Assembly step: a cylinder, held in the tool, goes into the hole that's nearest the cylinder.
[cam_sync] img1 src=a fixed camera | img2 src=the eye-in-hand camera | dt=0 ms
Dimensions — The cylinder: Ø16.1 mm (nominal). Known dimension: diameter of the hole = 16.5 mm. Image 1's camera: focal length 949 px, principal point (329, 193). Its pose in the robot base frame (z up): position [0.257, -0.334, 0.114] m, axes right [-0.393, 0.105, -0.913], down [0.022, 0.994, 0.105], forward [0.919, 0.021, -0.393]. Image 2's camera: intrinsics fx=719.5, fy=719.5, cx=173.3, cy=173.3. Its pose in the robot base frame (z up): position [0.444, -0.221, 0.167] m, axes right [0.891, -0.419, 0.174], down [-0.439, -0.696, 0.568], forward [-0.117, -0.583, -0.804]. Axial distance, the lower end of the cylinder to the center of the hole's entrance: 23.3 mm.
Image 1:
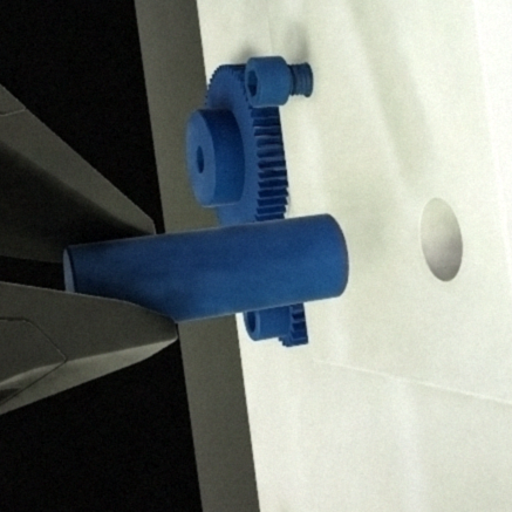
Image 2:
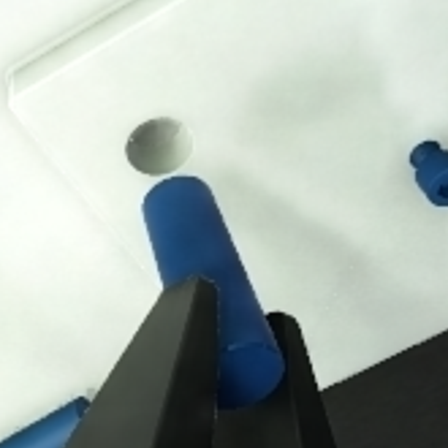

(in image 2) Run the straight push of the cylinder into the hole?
Yes. It's lined up and straight, so guide it straight in.
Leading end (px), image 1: (333, 254)
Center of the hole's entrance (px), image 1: (439, 239)
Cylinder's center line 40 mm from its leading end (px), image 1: (123, 285)
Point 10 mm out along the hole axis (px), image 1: (395, 245)
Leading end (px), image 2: (177, 204)
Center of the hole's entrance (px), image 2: (160, 147)
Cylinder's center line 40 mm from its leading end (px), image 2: (224, 338)
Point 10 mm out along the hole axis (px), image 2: (167, 170)
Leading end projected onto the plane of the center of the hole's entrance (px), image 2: (160, 147)
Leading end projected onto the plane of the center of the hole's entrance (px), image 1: (439, 239)
